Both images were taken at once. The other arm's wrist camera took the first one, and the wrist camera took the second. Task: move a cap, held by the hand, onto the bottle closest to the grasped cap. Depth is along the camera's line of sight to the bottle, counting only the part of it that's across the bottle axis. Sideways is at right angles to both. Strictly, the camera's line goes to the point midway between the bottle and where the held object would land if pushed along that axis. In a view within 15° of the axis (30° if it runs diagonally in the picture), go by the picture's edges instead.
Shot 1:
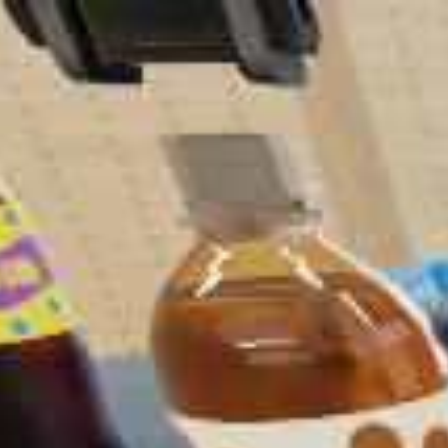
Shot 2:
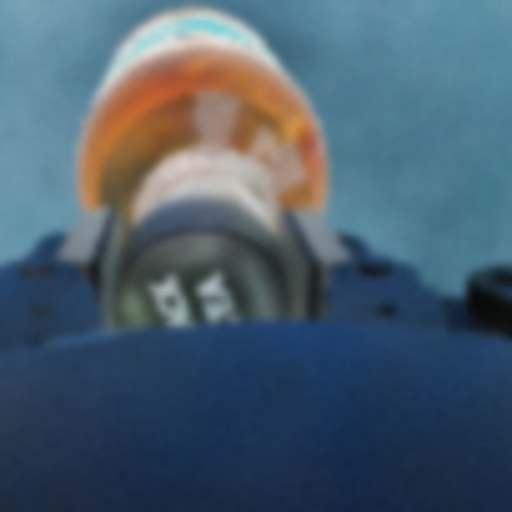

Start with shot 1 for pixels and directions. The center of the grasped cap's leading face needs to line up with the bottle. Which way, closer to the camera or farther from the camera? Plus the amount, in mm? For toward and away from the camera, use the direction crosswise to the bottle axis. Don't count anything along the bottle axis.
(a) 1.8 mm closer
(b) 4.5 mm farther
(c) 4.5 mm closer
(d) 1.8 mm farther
a
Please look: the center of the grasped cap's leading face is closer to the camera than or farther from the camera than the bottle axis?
farther
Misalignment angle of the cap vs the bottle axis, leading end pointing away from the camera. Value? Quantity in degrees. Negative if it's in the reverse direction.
1
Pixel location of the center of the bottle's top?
(221, 134)
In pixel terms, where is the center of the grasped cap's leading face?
(184, 61)
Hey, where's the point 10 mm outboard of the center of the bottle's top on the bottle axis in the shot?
(203, 85)
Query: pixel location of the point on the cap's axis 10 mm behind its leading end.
(163, 9)
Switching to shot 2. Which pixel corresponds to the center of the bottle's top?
(210, 249)
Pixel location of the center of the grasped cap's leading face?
(200, 272)
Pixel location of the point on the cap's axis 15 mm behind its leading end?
(201, 307)
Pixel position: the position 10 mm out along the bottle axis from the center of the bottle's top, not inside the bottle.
(213, 267)
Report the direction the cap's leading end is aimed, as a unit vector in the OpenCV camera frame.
[-0.01, -0.24, 0.97]
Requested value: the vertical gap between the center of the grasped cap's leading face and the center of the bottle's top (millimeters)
14.6 mm
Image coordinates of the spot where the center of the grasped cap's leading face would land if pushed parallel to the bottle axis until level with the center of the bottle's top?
(198, 244)
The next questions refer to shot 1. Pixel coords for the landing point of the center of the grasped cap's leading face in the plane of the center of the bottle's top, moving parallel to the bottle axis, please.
(212, 134)
